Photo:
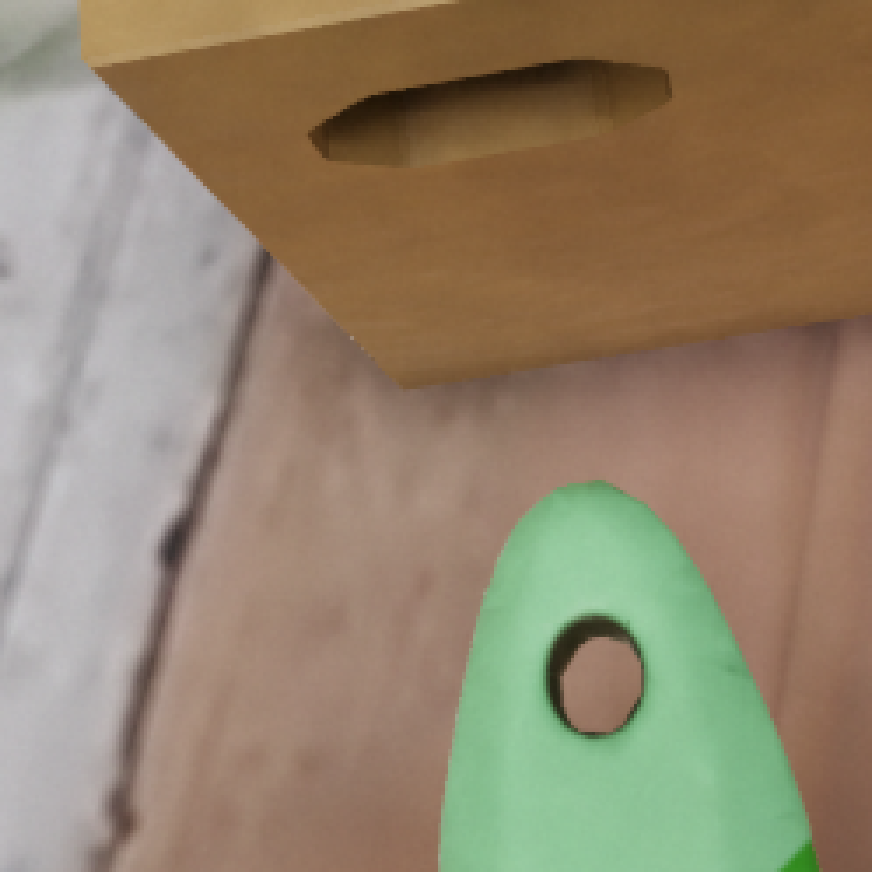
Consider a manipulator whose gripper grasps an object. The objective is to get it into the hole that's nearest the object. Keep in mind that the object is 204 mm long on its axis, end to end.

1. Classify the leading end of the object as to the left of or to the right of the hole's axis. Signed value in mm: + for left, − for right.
-3.1
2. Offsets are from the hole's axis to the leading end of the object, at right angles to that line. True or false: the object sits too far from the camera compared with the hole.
True
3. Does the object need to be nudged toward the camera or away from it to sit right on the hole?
Toward it
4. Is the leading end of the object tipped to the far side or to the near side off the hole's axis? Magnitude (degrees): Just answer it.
8.7 deg to the far side
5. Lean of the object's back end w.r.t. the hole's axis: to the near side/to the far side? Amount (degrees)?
8.7 deg to the near side
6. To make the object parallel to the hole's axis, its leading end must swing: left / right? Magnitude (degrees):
0.6 deg left
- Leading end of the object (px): (579, 489)
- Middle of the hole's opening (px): (491, 116)
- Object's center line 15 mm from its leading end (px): (603, 681)
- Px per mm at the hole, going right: 12.2
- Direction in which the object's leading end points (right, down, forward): [-0.11, -0.87, 0.49]
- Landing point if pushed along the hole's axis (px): (531, 126)
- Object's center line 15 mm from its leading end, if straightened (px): (606, 686)
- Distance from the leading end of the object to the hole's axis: 4.5 mm
